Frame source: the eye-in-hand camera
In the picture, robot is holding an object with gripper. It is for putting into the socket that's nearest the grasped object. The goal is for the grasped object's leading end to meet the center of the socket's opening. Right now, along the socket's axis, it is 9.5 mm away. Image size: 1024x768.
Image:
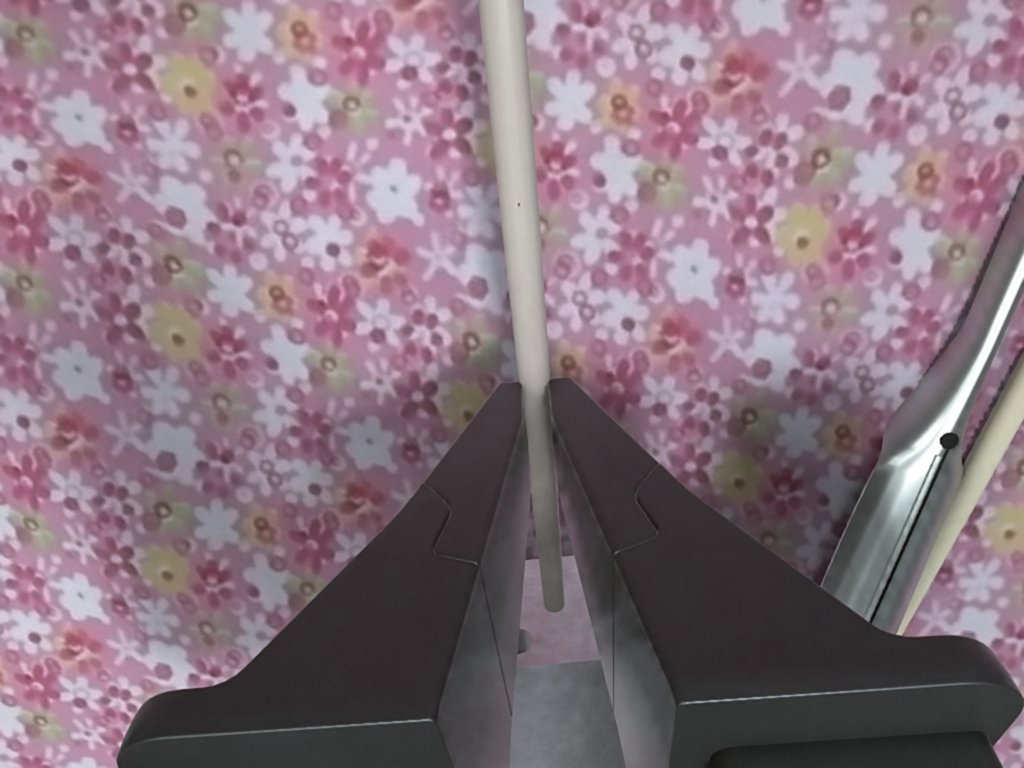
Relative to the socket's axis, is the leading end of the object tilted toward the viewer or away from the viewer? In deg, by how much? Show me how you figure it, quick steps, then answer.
If it were straight, the object would be seen about 56° from end-on
It's seen about 45° from end-on
Its rear end leans 56 - 45 = 11° toward the viewer, so its leading end points away from the viewer
Final answer: Away, 11 degrees
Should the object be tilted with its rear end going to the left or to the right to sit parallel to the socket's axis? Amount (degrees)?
Left, 1 degree
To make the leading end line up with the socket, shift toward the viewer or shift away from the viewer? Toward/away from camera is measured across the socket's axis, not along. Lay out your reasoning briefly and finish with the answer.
Leading end at (554, 606), socket at (511, 641)
Gap along the axis ≈ 9.5 mm
Pushed straight in, it lands at (558, 644)
Its miss has a component of 8.7 px toward the viewer
Scale that way ≈ 2.91 px/mm
Offset = 8.7 / 2.91 = 3.0 mm
Final answer: Away
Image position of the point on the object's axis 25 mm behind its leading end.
(546, 511)
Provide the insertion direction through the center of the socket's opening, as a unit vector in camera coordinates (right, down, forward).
[0.11, 0.95, 0.28]
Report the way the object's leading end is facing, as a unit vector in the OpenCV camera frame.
[0.09, 0.88, 0.47]
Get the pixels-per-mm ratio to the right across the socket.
4.6
